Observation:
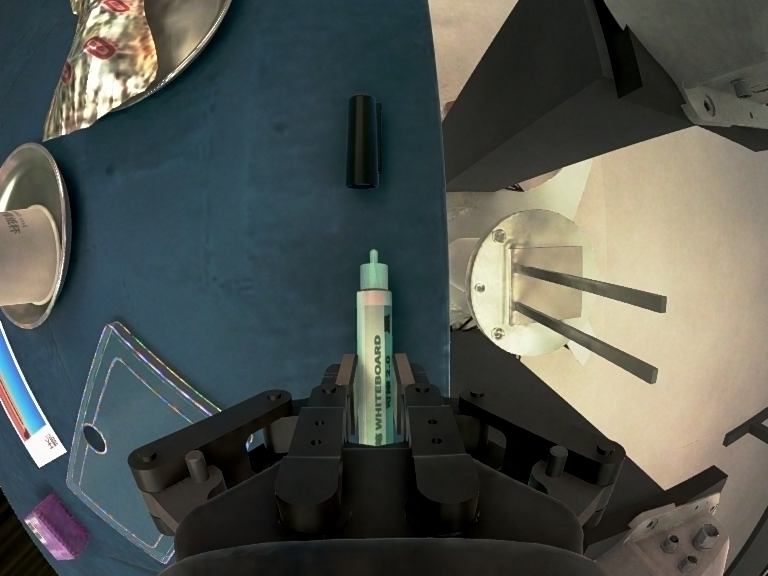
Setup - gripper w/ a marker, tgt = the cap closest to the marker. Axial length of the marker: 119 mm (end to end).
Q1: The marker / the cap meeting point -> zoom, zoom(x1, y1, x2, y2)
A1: zoom(250, 160, 470, 380)
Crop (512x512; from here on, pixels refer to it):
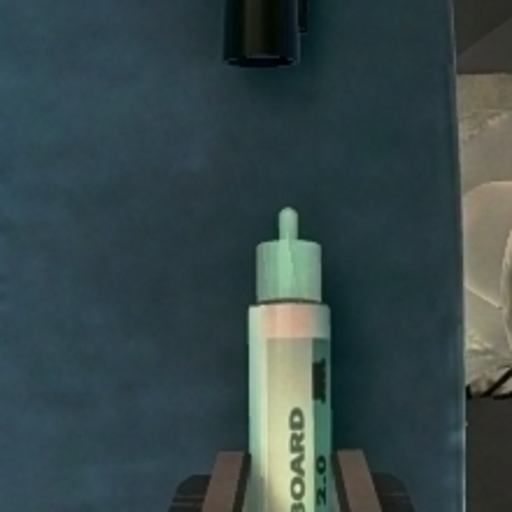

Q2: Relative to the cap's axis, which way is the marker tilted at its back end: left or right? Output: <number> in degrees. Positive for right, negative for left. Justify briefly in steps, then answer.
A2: Leading end at [288, 207]
50 mm back along its center line: [291, 459]
If it were straight, that would be at [291, 446]
The difference has a component of 1.8 px left
At about 4.92 px/mm, that's 1.8 / 4.92 = 0.4 mm
Its back end leans asin(0.4 / 50) = 0° that way
Answer: 0

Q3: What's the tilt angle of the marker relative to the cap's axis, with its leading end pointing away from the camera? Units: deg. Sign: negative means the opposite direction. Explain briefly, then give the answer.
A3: If it were straight, the marker would be seen about 92° from end-on
It's seen about 76° from end-on
Its back end leans 92 - 76 = 16° towards the camera, so its leading end points away from the camera
Answer: +16

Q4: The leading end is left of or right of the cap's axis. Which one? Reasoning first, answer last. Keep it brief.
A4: Leading end at [288, 207], cap at [260, 62]
Gap along the axis ≈ 30.2 mm
Pushed straight in, it lands at [286, 58]
Its miss has a component of 26.1 px right
Scale that way ≈ 4.92 px/mm
Offset = 26.1 / 4.92 = 5.3 mm
Answer: right

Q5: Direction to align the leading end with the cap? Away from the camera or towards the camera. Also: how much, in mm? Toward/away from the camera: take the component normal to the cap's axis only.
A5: Can't tell exactly from this view: somewhere between 0.0 mm and 13.0 mm away. I'd look again from closer, or from another side.
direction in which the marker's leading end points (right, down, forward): [-0.01, -0.99, 0.12]
